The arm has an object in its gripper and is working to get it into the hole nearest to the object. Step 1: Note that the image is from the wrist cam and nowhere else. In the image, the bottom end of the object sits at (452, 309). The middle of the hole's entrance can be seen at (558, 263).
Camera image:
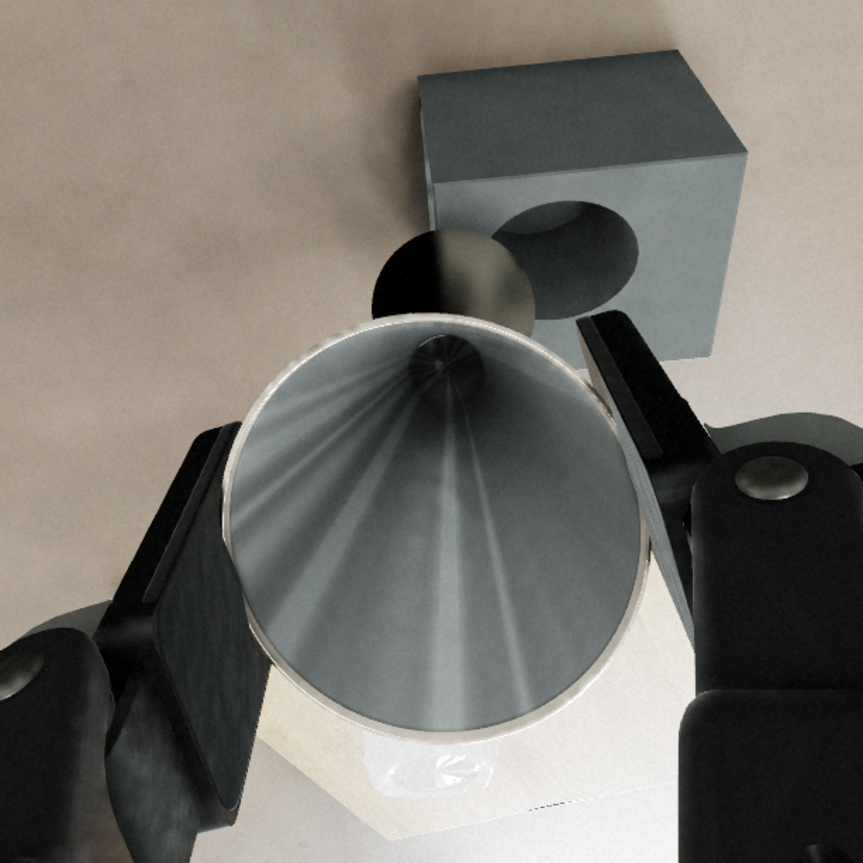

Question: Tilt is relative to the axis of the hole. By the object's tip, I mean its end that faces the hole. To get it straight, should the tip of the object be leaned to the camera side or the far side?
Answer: Lean it 35° to the camera side.

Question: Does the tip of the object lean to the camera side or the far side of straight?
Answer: It leans to the far side, by 35°.

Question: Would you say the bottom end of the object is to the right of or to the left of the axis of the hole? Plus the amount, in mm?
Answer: Left, 28.3 mm

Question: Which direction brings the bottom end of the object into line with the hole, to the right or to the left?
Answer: Right

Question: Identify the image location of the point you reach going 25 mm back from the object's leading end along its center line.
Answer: (450, 333)

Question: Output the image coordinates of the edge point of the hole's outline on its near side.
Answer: (548, 203)

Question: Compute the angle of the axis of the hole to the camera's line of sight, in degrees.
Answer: 45°

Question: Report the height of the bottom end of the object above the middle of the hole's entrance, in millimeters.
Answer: 14.2 mm

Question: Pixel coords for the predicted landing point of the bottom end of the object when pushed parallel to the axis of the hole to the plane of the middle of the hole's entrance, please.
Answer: (447, 269)

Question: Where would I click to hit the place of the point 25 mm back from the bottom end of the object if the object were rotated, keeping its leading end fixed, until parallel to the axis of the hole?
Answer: (464, 392)

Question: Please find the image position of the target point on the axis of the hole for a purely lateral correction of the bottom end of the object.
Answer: (570, 303)

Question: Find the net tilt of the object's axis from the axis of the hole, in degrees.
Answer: 35°
